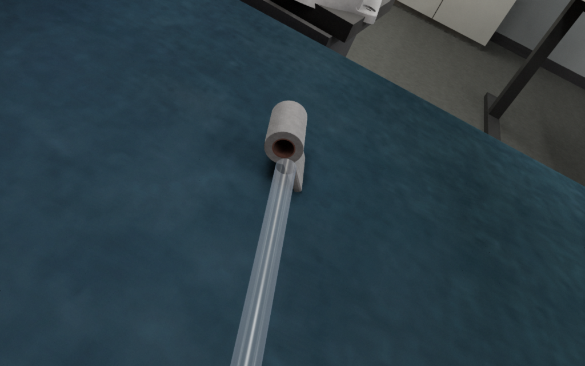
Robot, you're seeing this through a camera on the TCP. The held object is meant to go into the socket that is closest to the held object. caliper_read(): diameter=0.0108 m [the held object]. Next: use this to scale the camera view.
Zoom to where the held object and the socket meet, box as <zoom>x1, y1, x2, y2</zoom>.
<zoom>230, 100, 340, 210</zoom>
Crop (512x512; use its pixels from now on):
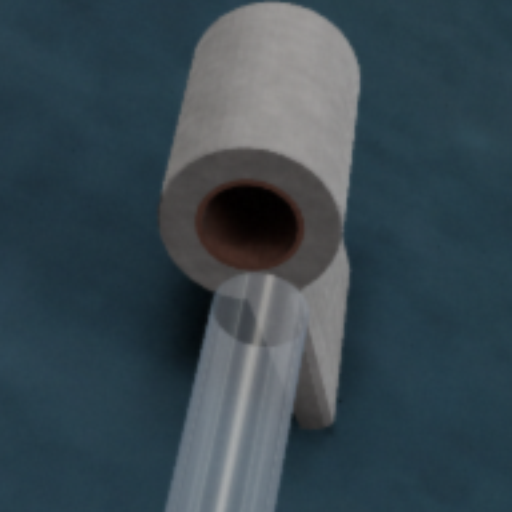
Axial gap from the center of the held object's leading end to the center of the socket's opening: 20.1 mm
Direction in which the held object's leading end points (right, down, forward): [0.12, -0.68, 0.72]

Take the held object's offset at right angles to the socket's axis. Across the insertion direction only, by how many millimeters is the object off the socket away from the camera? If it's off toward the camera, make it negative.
-2.8 mm

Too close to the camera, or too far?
Too close.

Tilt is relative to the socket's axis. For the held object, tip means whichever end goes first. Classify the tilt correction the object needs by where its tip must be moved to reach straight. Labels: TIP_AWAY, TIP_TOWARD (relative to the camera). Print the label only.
TIP_AWAY

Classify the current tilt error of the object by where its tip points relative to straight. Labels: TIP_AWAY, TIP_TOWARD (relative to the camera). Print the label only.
TIP_TOWARD
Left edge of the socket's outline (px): [201, 217]
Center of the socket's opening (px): [249, 225]
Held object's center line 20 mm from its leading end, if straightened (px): [242, 423]

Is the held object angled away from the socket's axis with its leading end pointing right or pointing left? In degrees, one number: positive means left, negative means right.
-2
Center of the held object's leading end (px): [260, 310]
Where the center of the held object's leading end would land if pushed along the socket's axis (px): [276, 210]
